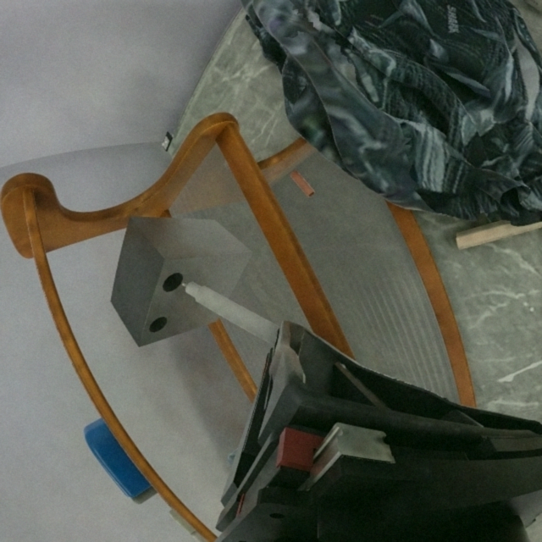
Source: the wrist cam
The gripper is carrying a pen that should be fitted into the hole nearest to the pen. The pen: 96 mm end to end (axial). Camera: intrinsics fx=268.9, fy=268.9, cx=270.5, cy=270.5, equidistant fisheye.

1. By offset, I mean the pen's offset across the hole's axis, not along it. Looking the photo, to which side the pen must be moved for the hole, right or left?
Left
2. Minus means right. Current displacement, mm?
-4.1 mm
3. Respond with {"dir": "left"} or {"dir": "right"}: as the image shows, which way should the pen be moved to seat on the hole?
{"dir": "left"}
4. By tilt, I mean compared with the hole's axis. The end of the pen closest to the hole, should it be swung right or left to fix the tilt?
It should be swung right.
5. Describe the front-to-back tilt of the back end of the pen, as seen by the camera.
Leaning toward the camera
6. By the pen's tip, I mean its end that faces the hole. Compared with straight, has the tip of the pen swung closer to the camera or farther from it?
farther
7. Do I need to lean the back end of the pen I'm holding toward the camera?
No.
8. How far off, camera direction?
4.1 mm too far from the camera.
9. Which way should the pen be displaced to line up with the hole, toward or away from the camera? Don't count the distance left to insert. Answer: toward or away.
toward
